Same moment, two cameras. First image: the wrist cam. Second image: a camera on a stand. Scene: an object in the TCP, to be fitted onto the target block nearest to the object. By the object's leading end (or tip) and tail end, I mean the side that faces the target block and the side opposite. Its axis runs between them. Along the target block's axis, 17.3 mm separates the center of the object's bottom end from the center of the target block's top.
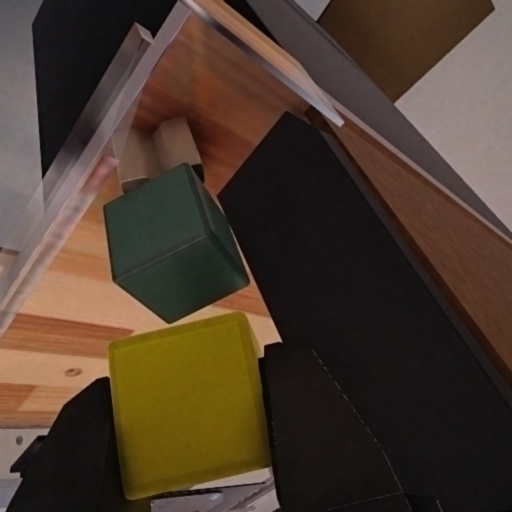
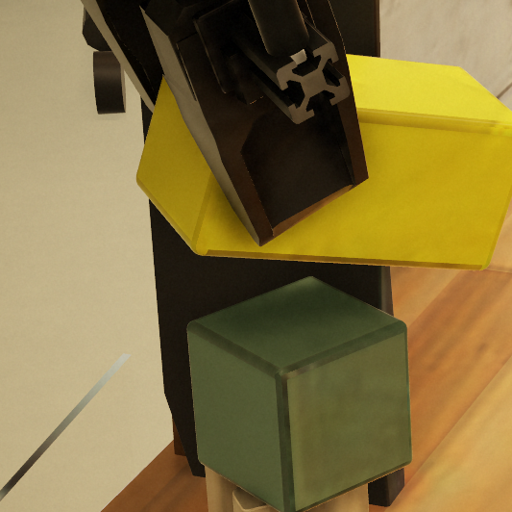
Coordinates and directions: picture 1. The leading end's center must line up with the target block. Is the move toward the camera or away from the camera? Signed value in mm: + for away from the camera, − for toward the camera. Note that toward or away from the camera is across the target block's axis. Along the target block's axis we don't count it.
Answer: -4
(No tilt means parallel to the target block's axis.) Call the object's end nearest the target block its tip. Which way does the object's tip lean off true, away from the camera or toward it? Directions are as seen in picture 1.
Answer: Toward
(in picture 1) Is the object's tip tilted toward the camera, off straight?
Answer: Yes.
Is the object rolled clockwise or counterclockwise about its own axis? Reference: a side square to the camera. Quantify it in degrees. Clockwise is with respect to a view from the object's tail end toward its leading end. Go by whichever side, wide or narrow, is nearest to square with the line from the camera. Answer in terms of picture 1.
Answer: 9 deg counterclockwise
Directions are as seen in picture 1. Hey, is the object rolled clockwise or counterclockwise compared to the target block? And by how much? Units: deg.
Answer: 12 deg clockwise
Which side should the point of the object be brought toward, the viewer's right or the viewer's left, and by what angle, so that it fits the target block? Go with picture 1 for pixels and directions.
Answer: The viewer's left, 5°
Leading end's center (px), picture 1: x=202, y=345
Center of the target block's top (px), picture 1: x=187, y=284
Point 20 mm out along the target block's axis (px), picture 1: x=204, y=347
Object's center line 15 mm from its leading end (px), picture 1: x=212, y=405
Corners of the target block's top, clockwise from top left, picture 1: x=109, y=283, x=211, y=231, x=253, y=285, x=168, y=327
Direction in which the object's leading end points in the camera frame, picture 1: [-0.22, -0.91, 0.34]
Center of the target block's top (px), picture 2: x=296, y=320
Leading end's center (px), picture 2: x=313, y=230
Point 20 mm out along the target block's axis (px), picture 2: x=289, y=219
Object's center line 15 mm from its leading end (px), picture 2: x=335, y=154
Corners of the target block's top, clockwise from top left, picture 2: x=182, y=320, x=311, y=272, x=411, y=321, x=279, y=374
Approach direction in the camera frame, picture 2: [0.03, 0.90, 0.43]
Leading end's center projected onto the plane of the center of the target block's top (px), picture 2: x=318, y=317
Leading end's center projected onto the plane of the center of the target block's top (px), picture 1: x=188, y=293
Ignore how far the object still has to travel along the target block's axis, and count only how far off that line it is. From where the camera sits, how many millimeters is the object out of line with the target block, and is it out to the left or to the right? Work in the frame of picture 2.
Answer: 4 mm, to the right
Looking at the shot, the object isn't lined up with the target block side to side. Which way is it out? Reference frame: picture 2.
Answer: Right
